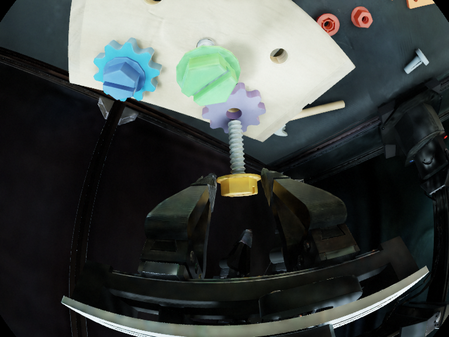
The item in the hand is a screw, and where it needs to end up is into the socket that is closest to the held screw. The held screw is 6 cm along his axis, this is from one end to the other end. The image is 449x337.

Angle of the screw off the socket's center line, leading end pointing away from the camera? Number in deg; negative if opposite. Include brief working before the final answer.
If it were straight, the screw would be seen about 48° from end-on
It's seen about 62° from end-on
Its tail end leans 62 - 48 = 14° further from the camera, so its leading end points nearer to the camera
So: -14
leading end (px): (234, 122)
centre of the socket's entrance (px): (233, 113)
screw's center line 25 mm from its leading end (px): (236, 150)
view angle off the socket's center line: 45°
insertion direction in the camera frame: [-0.03, -0.88, 0.47]
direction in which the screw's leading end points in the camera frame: [-0.04, -0.97, 0.24]
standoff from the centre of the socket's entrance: 6.2 mm
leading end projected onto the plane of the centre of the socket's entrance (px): (233, 117)
